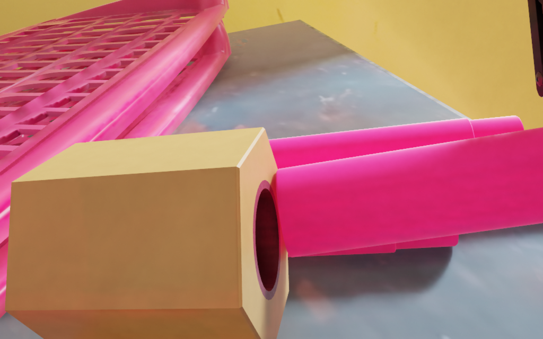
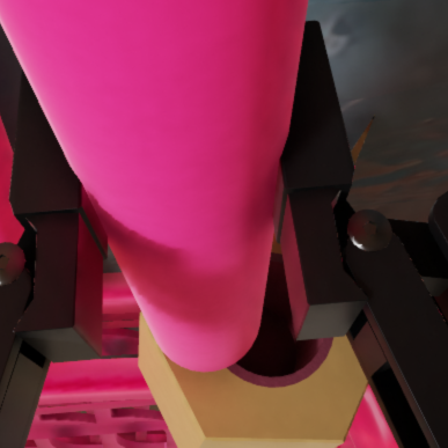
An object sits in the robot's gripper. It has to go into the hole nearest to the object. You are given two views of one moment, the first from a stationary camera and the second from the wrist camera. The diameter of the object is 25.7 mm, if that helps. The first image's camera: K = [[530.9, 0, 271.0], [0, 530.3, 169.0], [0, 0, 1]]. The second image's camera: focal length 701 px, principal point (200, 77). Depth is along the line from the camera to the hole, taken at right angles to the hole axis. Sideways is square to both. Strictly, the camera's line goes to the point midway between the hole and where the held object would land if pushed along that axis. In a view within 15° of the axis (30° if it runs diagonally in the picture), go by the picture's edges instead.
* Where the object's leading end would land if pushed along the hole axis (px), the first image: (277, 213)
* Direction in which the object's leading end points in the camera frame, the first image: [-0.98, 0.15, 0.12]
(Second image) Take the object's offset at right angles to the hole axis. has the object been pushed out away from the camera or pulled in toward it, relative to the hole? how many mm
pulled in toward the camera, 7 mm
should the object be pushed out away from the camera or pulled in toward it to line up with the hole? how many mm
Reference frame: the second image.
pushed out away from the camera, 7 mm
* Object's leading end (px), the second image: (205, 312)
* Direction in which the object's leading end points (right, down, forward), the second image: [0.04, 0.52, 0.86]
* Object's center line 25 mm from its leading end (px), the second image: (200, 284)
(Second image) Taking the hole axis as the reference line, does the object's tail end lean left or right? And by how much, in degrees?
Left, 5°
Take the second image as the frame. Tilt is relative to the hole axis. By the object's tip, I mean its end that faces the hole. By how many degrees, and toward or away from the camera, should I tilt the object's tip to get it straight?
6 degrees, toward the camera.
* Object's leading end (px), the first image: (284, 212)
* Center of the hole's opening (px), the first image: (268, 239)
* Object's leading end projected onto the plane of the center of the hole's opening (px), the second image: (204, 315)
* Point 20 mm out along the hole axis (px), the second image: (284, 290)
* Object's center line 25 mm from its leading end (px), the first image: (370, 200)
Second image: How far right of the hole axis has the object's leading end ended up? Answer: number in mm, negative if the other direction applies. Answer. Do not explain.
-14
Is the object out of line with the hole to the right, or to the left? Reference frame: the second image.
left
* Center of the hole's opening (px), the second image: (269, 316)
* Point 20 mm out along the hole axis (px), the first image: (344, 236)
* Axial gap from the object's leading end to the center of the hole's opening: 2 mm
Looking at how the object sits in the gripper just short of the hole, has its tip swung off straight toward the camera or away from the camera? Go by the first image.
Its tip has swung 5° toward the camera.
